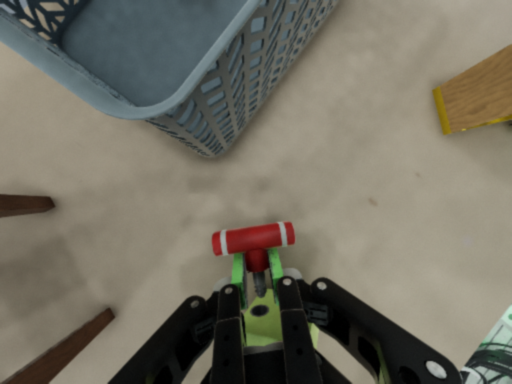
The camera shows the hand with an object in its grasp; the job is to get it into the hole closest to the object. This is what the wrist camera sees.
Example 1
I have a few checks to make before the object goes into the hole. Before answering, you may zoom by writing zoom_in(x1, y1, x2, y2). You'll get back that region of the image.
zoom_in(190, 240, 310, 360)
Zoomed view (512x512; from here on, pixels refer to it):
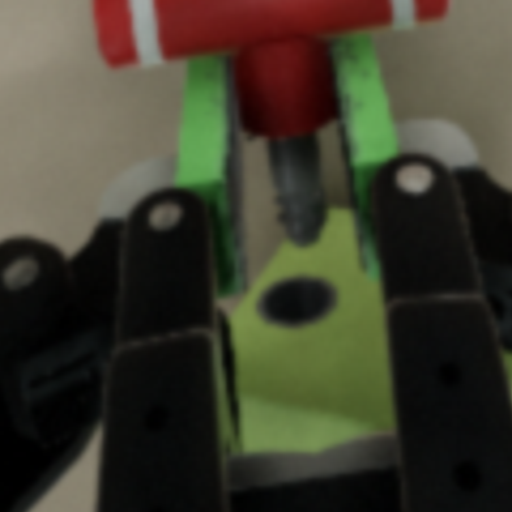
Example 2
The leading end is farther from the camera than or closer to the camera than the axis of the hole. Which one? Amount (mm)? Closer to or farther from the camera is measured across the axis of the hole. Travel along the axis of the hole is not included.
10 mm closer
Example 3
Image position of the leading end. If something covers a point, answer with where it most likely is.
(305, 240)
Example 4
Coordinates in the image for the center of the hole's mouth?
(297, 300)
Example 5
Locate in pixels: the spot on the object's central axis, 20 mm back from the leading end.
(291, 133)
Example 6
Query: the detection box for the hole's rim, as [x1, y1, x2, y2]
[263, 279, 330, 322]
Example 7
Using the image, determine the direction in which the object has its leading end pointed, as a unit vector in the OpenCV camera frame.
[0.13, 0.99, -0.02]
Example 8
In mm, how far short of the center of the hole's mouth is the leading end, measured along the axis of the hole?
17 mm
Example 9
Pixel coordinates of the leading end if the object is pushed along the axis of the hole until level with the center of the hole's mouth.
(316, 330)
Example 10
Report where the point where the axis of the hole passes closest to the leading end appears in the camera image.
(287, 216)
